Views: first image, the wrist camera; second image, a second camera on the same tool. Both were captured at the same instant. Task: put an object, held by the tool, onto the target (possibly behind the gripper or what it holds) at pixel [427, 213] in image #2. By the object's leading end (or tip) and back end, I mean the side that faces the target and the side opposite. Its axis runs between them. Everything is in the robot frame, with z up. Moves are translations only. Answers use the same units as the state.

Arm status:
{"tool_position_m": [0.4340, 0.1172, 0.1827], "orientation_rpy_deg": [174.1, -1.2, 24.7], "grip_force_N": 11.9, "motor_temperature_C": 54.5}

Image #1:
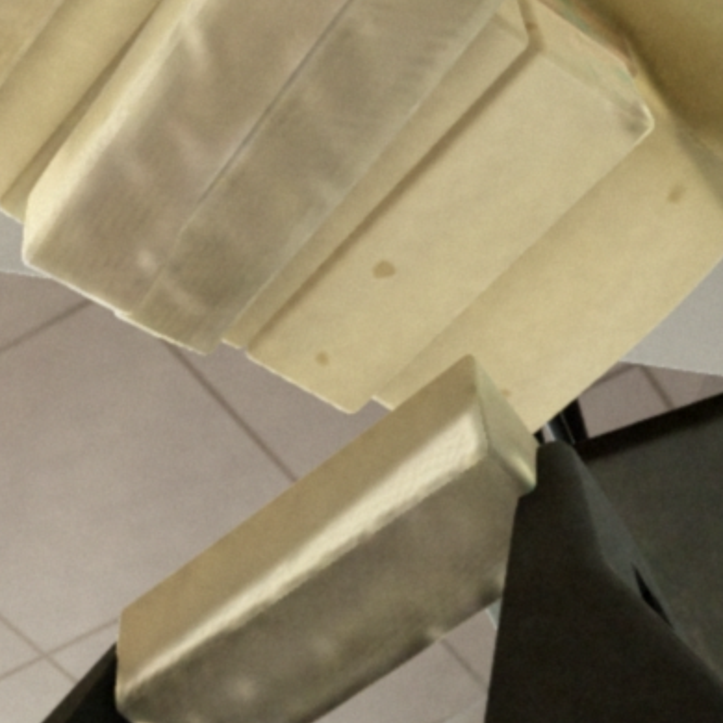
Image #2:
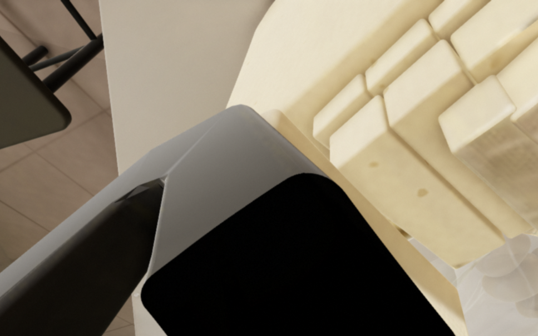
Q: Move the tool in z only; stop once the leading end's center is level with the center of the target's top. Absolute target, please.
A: [0.4340, 0.1172, 0.1638]
